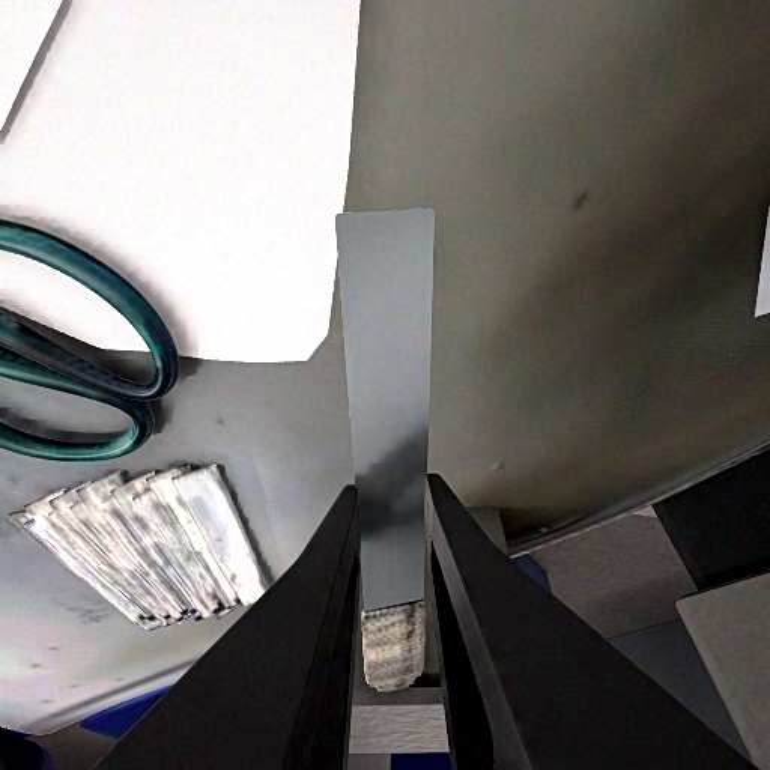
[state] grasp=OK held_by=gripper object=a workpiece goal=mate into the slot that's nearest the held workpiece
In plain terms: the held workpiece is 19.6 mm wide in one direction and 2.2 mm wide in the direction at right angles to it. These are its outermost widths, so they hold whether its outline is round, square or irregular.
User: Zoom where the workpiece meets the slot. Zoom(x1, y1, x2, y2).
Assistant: zoom(250, 530, 490, 770)
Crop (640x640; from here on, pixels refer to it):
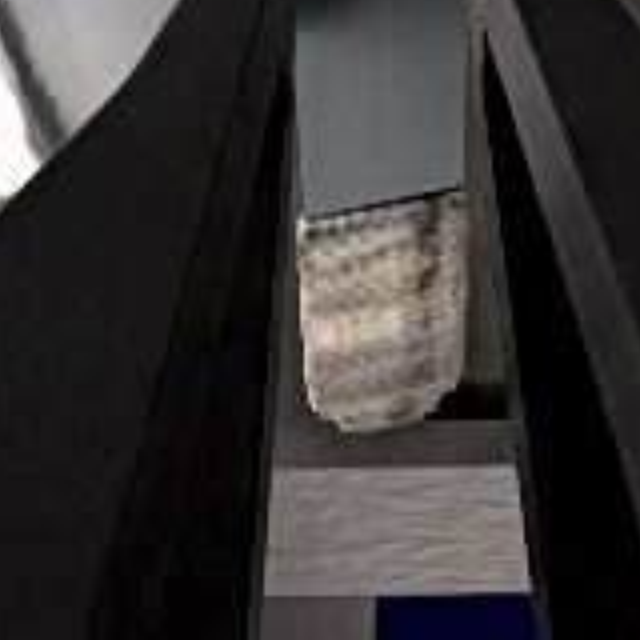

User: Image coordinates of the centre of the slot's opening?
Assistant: (488, 396)

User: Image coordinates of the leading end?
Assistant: (387, 419)

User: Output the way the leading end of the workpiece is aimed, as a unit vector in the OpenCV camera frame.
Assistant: [0.02, 0.86, 0.51]

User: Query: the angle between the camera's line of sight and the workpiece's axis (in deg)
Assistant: 27

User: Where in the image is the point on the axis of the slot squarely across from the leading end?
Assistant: (490, 360)

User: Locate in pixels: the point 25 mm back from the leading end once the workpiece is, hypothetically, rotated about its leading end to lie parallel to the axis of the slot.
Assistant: (382, 333)

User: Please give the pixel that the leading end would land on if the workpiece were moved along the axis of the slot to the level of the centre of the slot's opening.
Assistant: (389, 453)

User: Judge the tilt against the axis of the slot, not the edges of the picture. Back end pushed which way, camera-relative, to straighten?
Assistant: Toward the camera.

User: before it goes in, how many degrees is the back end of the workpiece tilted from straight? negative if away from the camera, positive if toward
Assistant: -8°

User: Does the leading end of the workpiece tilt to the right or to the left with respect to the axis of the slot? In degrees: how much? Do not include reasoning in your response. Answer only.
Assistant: 0 degrees

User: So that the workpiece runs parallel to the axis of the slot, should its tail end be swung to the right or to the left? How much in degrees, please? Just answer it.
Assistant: 0 degrees

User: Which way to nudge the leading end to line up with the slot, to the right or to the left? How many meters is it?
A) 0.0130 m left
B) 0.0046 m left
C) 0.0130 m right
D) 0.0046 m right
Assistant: C

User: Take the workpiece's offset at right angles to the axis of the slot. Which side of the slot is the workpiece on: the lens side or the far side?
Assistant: the lens side

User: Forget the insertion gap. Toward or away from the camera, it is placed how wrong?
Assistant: Too much toward the camera

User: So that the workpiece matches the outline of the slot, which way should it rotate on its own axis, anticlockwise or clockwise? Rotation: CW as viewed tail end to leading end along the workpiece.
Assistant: clockwise

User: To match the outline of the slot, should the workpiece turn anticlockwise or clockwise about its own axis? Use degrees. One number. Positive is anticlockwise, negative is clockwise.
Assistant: -12
